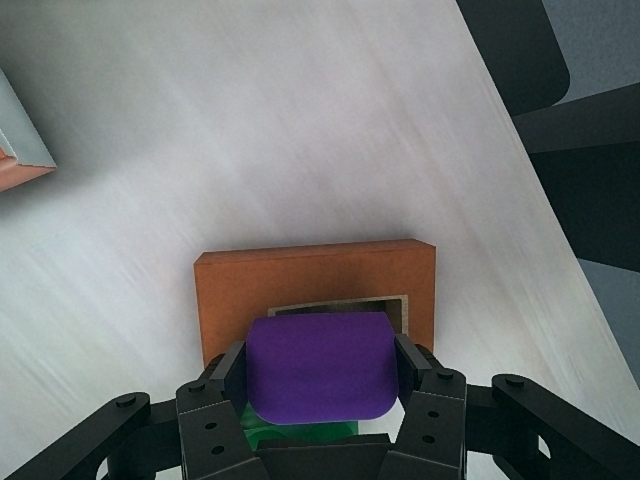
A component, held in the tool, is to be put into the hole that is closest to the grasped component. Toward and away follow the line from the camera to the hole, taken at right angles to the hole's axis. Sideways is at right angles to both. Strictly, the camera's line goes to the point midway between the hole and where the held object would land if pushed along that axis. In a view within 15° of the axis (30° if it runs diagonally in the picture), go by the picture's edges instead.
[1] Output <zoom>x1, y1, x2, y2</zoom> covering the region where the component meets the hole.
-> <zoom>130, 150, 460, 480</zoom>
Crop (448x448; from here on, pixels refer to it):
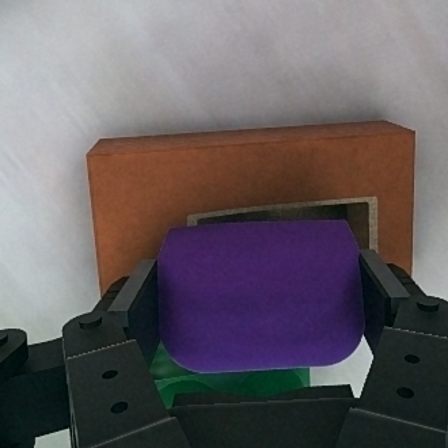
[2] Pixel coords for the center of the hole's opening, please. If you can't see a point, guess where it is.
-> (287, 250)
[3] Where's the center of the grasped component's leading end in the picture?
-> (259, 260)
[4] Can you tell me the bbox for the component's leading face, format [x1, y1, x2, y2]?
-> [168, 216, 347, 302]
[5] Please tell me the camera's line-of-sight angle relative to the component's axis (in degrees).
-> 31 degrees
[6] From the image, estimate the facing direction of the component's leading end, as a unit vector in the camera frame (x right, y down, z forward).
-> [-0.02, -0.24, 0.97]
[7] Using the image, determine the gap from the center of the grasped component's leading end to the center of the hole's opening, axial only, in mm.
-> 5.1 mm
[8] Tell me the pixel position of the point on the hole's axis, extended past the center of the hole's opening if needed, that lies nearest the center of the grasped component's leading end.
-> (290, 256)
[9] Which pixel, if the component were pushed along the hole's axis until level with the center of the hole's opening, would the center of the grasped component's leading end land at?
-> (257, 254)
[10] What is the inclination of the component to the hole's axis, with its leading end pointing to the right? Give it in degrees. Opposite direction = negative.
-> +9
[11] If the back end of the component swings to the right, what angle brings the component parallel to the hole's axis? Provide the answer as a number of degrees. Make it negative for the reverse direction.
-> +9
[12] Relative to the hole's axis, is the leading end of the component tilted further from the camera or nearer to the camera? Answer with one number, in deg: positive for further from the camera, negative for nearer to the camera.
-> -1
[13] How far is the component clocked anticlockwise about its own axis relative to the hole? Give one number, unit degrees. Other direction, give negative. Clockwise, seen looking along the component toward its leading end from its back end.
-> 0
